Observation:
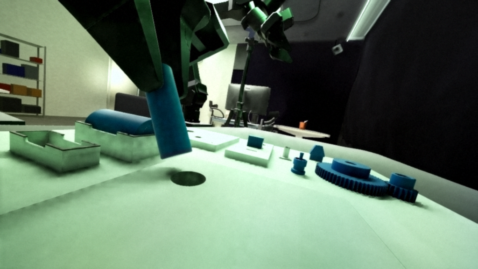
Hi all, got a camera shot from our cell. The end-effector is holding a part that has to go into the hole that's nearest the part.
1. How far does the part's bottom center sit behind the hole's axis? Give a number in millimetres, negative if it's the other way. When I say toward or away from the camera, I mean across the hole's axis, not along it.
+9.2
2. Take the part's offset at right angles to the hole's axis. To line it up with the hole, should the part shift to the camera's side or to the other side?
the camera's side
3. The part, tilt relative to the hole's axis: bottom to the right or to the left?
right
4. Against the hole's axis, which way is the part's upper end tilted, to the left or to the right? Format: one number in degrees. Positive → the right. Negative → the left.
-20.1
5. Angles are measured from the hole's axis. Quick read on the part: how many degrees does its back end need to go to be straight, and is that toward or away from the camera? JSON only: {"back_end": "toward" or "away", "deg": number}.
{"back_end": "toward", "deg": 18.7}
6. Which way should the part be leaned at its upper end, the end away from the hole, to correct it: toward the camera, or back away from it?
Toward the camera
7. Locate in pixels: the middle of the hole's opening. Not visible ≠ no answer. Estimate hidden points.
(188, 177)
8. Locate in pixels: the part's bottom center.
(177, 155)
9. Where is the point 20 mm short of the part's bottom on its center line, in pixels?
(168, 120)
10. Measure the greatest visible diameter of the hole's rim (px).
35
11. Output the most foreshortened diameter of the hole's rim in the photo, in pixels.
15
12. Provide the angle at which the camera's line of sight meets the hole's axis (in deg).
65.2
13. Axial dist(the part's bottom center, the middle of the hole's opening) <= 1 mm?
no
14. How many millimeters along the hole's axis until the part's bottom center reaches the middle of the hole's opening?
8.1 mm
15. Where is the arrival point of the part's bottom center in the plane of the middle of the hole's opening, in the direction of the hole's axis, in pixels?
(175, 169)
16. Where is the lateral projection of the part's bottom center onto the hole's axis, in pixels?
(190, 162)
